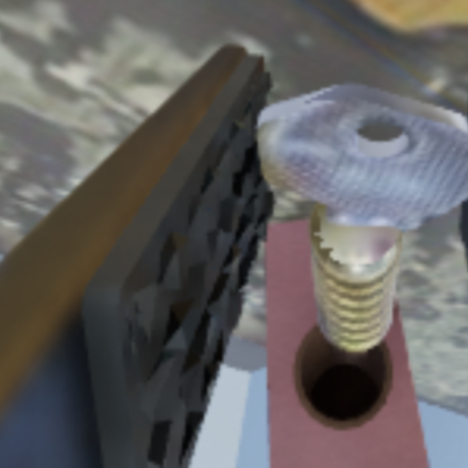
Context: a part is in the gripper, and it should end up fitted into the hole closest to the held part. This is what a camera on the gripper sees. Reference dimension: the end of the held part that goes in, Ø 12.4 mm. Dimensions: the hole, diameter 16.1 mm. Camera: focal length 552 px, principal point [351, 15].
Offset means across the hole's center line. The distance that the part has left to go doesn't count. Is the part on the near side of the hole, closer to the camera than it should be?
No

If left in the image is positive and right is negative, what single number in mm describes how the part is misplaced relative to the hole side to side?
-2.2 mm

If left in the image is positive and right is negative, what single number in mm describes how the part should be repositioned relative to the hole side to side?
+2.2 mm

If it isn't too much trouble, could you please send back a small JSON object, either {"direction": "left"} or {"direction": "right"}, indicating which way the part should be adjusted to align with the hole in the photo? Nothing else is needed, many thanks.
{"direction": "left"}
